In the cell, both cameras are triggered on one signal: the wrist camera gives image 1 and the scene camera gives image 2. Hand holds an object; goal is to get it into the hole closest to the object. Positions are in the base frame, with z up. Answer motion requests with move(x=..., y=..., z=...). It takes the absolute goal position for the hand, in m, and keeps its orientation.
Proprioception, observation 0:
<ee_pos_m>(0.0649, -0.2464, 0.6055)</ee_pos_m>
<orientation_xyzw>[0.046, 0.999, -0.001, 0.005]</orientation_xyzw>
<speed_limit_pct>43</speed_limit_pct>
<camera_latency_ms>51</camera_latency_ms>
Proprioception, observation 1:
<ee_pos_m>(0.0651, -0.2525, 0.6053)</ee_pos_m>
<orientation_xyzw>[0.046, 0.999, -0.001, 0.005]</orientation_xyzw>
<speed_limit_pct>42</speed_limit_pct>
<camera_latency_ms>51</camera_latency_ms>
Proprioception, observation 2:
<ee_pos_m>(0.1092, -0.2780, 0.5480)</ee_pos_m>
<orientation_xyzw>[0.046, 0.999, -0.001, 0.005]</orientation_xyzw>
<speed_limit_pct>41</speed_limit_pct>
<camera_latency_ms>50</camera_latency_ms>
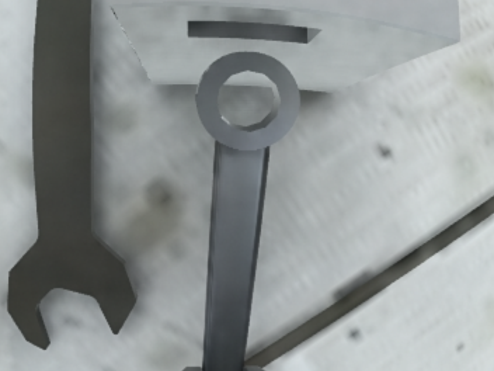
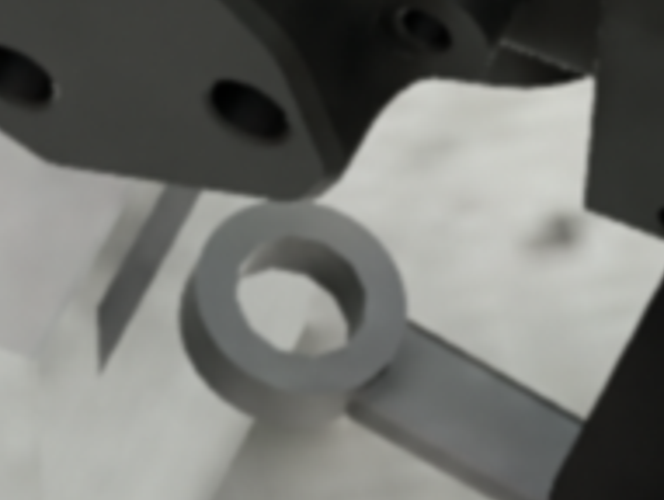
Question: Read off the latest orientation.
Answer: [0.046, 0.999, -0.001, 0.005]

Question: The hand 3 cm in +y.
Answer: move(x=0.1092, y=-0.2480, z=0.5480)

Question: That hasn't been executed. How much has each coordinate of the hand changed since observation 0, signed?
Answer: (0.0443, -0.0316, -0.0575)
